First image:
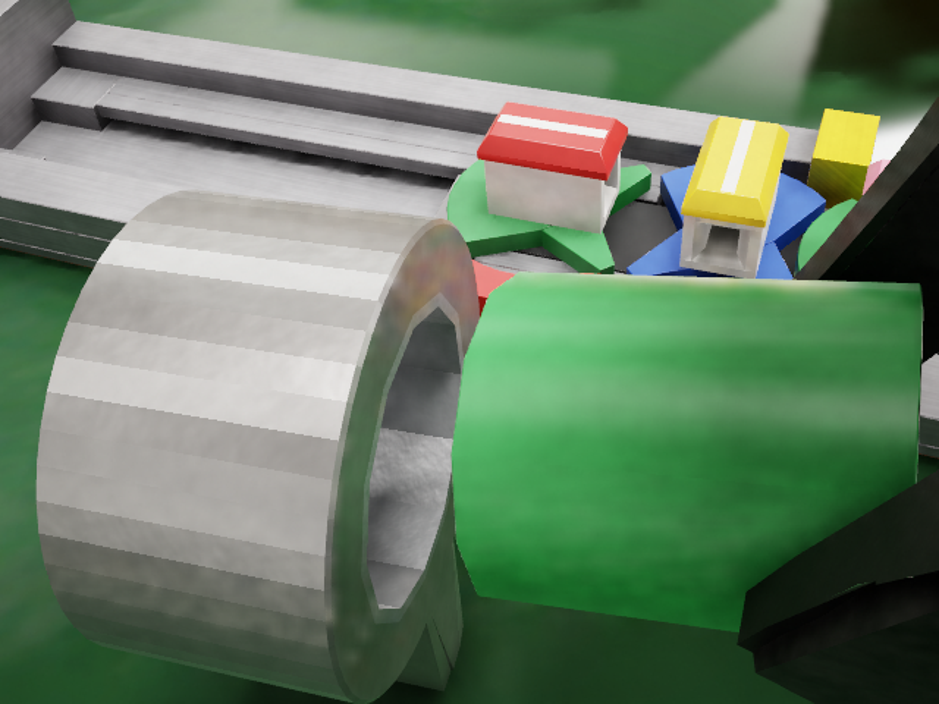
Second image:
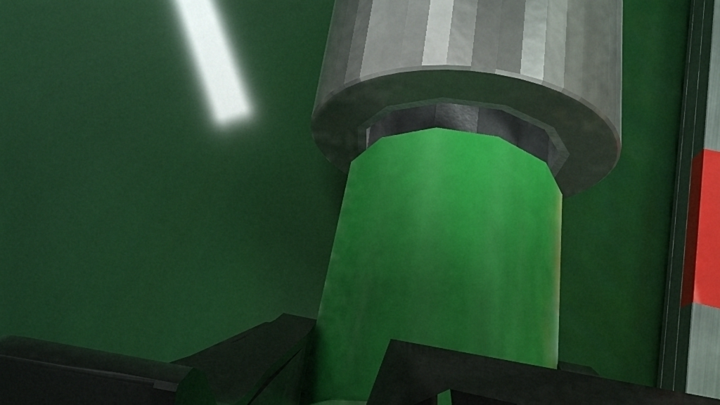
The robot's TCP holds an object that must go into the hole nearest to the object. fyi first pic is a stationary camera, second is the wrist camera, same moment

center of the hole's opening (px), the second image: (459, 152)

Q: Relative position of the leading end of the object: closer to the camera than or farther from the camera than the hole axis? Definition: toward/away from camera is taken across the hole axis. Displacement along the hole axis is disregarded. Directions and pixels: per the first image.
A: closer

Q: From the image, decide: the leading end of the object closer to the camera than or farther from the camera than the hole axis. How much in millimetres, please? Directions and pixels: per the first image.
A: closer, 10.7 mm
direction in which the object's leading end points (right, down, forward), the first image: [-0.93, -0.05, 0.35]
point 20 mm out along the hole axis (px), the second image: (451, 227)
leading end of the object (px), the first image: (510, 435)
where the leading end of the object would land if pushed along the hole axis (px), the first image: (407, 419)

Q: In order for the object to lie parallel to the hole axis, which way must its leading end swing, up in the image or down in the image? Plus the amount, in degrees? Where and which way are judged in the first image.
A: up, 4 degrees

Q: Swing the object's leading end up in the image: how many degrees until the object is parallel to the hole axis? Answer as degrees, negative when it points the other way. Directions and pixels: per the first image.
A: 4
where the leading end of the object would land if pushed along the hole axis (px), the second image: (458, 129)

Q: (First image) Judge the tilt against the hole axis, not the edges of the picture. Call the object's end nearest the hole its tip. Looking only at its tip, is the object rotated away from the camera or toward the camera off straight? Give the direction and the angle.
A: Away from the camera, 8°
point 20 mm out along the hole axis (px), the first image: (543, 479)
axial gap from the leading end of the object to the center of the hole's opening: 15.8 mm
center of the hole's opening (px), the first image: (419, 458)
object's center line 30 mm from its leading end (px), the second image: (436, 316)
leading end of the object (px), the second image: (451, 191)
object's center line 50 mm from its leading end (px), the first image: (877, 467)
